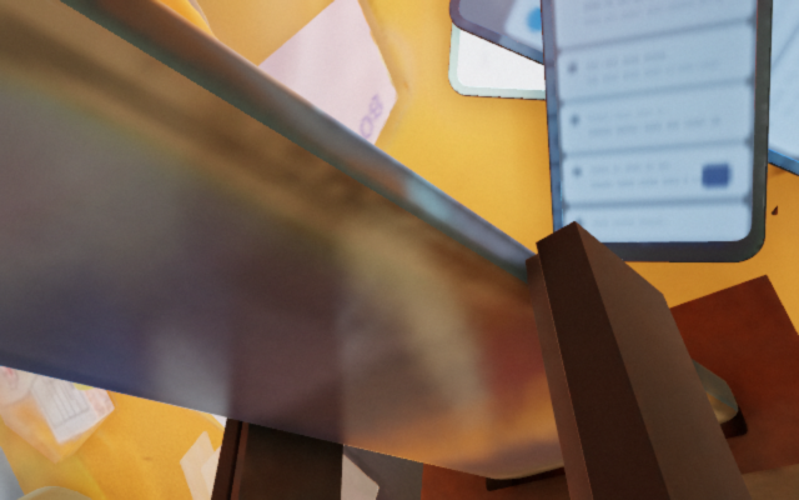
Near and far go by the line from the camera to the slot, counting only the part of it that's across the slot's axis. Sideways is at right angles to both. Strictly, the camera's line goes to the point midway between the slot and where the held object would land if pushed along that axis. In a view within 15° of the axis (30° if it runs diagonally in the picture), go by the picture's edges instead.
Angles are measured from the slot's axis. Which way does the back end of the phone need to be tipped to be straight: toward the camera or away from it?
The back end needs to be tipped away from the camera.
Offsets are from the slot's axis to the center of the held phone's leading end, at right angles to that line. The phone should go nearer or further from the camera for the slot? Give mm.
Further, 5 mm.
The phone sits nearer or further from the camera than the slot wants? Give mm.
Nearer, 5 mm.
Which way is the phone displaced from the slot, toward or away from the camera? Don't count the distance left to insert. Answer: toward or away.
toward
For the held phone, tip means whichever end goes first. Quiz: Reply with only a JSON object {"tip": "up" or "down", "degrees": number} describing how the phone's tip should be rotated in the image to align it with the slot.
{"tip": "down", "degrees": 13}
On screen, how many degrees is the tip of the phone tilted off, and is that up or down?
13°, up
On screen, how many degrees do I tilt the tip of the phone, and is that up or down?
13°, down
